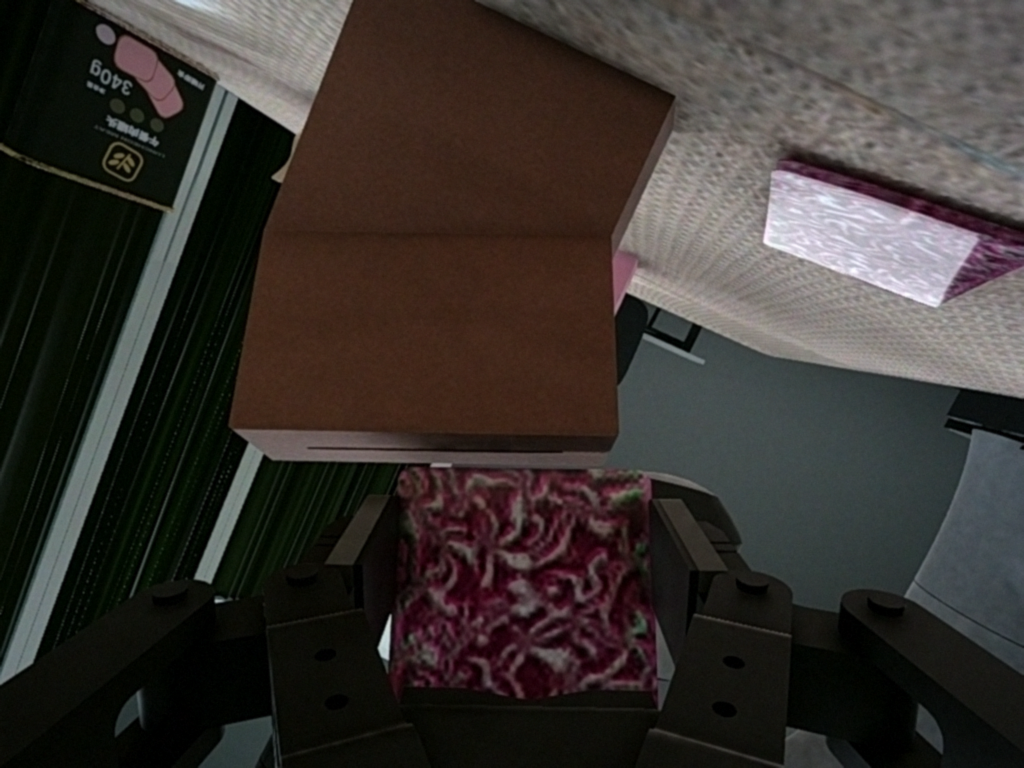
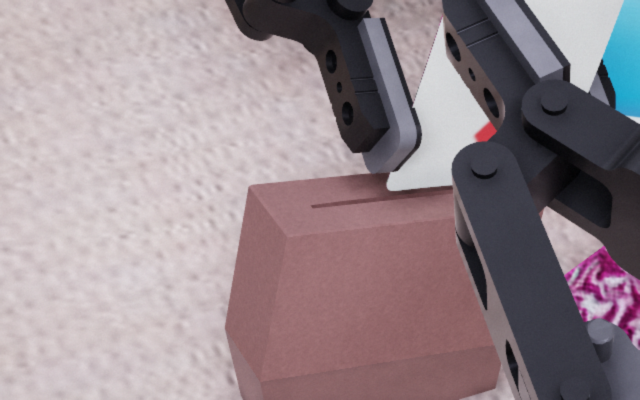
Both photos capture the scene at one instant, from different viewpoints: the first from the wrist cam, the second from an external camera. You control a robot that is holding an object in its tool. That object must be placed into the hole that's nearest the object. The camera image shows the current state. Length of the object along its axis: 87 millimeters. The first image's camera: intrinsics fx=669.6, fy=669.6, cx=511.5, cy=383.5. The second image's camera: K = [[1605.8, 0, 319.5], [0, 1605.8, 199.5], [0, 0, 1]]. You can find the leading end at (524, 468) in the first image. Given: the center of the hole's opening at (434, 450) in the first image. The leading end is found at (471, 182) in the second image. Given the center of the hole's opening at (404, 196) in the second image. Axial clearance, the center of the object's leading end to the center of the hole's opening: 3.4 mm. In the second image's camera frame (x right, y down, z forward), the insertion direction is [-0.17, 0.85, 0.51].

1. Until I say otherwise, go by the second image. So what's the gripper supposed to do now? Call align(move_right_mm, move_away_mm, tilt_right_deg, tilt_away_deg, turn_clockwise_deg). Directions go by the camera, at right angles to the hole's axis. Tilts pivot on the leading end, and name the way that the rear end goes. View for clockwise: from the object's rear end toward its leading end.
align(-17.5, -10.7, -5, 6, 0)
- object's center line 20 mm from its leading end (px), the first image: (523, 559)
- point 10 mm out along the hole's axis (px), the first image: (431, 494)
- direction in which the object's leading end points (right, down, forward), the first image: [0.02, -0.97, 0.24]
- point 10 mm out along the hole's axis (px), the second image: (411, 165)
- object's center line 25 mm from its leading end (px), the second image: (497, 111)
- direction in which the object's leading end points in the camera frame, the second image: [-0.22, 0.77, 0.59]
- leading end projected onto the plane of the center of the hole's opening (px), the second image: (469, 193)
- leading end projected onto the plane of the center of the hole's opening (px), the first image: (524, 453)
